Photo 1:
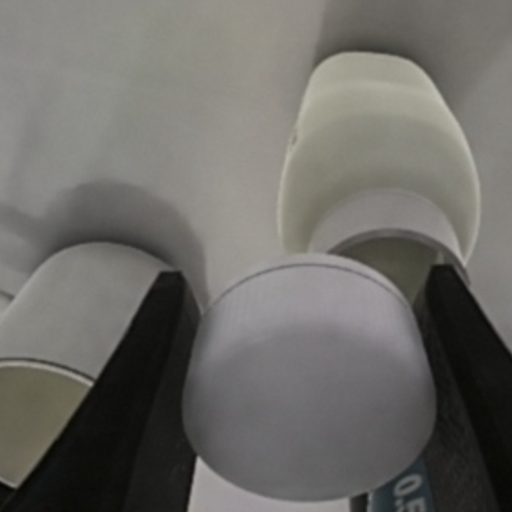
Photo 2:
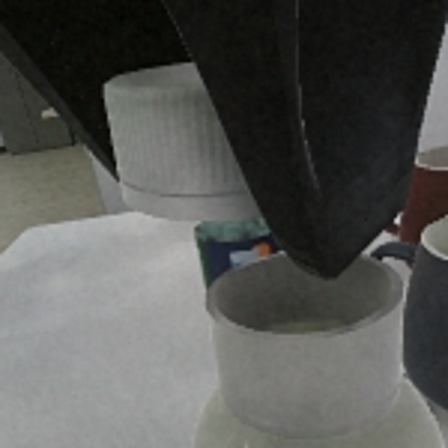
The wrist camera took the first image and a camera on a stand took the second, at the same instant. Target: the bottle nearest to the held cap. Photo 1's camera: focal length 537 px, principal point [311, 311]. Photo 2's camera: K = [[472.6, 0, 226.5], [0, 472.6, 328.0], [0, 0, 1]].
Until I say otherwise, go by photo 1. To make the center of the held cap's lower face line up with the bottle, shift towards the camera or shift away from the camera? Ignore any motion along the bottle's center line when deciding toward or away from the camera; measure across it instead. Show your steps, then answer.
Photo 1: leading end at [308, 352], bottle at [386, 304]
Photo 2: leading end at [233, 180], bottle at [300, 287]
Let g be the gap along the axis, d the offset away from photo 1's camera, and s the offset to the right in photo 1
s ≈ -14.7 mm
In photo 1 it looks 6.8 mm out along the axis: 0.55 g + 0.83 d + 0.1 s = 6.8
In photo 2 it looks 19.5 mm out along the axis: 0.89 g - 0.33 d - 0.3 s = 19.5
Solving: g = 16.6 mm, d = -1.0 mm
Answer: Away
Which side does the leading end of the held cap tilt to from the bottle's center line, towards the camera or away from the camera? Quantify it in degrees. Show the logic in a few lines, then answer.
Leading end at [308, 352]
10 mm back along its center line: [309, 390]
If it were straight, that would be at [304, 391]
The difference has a component of 0.7 px towards the camera
At about 4.68 px/mm, that's 0.7 / 4.68 = 0.1 mm
Its back end leans asin(0.1 / 10) = 1° that way, so its leading end points away from the camera
Answer: Away, 1°
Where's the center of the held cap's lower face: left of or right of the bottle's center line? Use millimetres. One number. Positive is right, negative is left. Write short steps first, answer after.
Leading end at [308, 352], bottle at [386, 304]
Gap along the axis ≈ 16.5 mm
Pushed straight on, it lands at [312, 301]
Its miss has a component of 73.6 px left
Scale that way ≈ 5.0 px/mm
Offset = 73.6 / 5.0 = 14.7 mm
Answer: -14.7
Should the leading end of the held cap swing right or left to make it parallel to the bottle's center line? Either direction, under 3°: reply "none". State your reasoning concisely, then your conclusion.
Leading end at [308, 352]
10 mm back along its center line: [309, 390]
If it were straight, that would be at [304, 391]
The difference has a component of 4.7 px right
At about 6.23 px/mm, that's 4.7 / 6.23 = 0.8 mm
Its back end leans asin(0.8 / 10) = 5° that way, so its leading end points left
Answer: Right
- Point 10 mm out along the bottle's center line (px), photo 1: [389, 333]
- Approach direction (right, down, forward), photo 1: [0.05, -0.56, 0.83]
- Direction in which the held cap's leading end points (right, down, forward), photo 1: [-0.02, -0.54, 0.84]
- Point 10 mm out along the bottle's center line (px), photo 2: [296, 231]
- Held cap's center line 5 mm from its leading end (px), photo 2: [231, 151]
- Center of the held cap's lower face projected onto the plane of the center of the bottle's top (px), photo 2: [245, 266]
